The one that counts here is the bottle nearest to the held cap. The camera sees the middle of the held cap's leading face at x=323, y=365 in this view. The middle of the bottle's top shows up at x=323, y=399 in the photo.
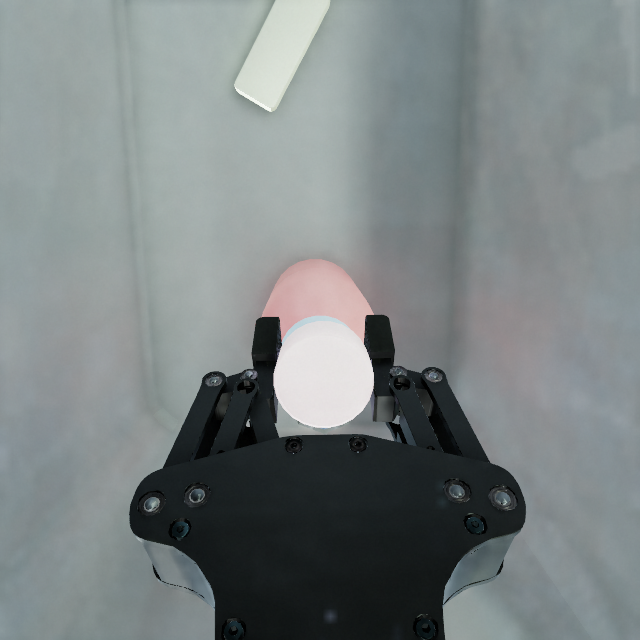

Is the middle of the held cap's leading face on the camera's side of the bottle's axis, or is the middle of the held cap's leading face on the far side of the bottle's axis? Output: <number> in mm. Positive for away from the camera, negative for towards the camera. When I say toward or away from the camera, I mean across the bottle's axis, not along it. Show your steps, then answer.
Leading end at x=323, y=365, bottle at x=323, y=399
Gap along the axis ≈ 3.3 mm
Pushed straight on, it lands at x=323, y=362
Its miss has a component of 36.6 px towards the camera
Scale that way ≈ 2.85 px/mm
Offset = 36.6 / 2.85 = 12.8 mm
Answer: -12.8
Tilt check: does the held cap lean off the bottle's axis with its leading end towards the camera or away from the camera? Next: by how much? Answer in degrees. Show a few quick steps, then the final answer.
Leading end at x=323, y=365
10 mm back along its center line: x=323, y=375
If it were straight, that would be at x=324, y=375
The difference has a component of 0.0 px away from the camera
At about 3.12 px/mm, that's 0.0 / 3.12 = 0.0 mm
Its rear end leans asin(0.0 / 10) = 0° that way
Answer: 0°
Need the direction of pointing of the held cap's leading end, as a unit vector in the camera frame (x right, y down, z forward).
[0.00, -0.20, 0.98]
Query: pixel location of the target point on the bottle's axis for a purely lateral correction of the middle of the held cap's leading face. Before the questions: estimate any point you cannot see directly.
x=324, y=403
